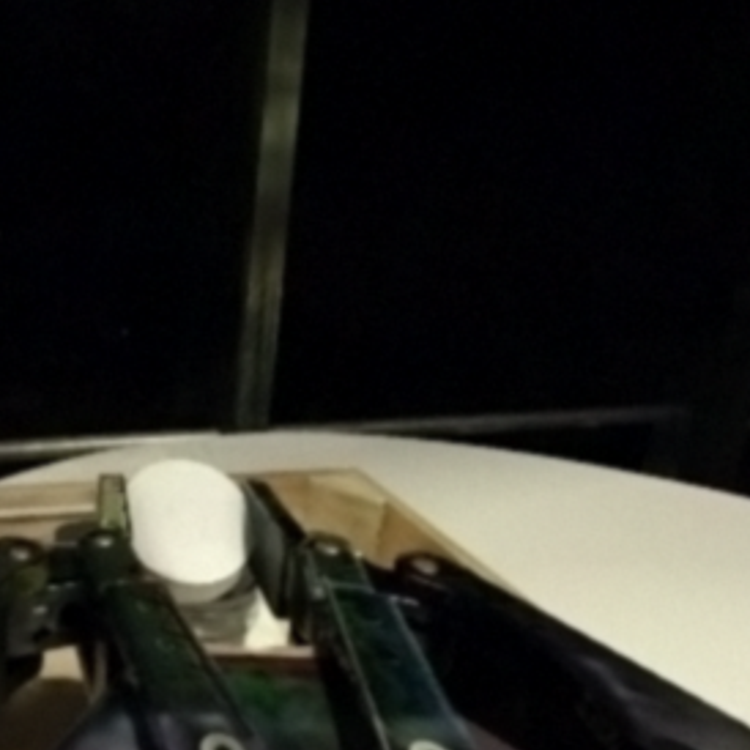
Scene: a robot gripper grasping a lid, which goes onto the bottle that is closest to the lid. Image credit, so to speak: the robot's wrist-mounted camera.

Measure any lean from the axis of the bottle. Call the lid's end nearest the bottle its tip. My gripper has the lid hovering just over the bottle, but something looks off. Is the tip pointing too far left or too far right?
Too far left.

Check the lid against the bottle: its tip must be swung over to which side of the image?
Right

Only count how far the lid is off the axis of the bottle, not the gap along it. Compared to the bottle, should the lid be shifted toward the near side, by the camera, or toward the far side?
Toward the far side, 4.8 mm.

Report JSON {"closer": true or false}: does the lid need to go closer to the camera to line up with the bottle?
{"closer": false}

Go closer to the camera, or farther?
Farther.

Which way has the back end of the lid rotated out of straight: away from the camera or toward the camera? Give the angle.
Toward the camera, 27°

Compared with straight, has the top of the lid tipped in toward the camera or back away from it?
It has tipped 27 degrees in toward the camera.

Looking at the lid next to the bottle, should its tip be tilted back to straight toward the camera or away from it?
Its tip should be tilted back toward the camera.

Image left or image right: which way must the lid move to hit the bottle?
Image right

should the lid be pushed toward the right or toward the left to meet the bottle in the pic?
toward the right
